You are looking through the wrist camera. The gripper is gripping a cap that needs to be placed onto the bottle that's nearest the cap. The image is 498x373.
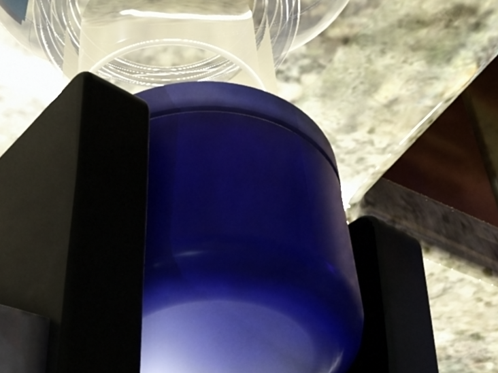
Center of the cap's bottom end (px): (196,187)
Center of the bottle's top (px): (169,120)
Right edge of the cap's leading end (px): (336,180)
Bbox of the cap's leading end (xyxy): [55, 78, 336, 275]
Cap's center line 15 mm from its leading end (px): (204,294)
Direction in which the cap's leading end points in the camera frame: [-0.04, -0.74, 0.68]
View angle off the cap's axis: 46.0 deg
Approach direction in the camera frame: [-0.03, -0.73, 0.68]
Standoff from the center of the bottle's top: 8.9 mm
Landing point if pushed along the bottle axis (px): (193,132)

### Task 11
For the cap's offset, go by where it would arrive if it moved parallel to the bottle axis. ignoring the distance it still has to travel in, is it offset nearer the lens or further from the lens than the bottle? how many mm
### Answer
further from the lens, 1.9 mm

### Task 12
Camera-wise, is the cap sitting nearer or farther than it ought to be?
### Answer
farther
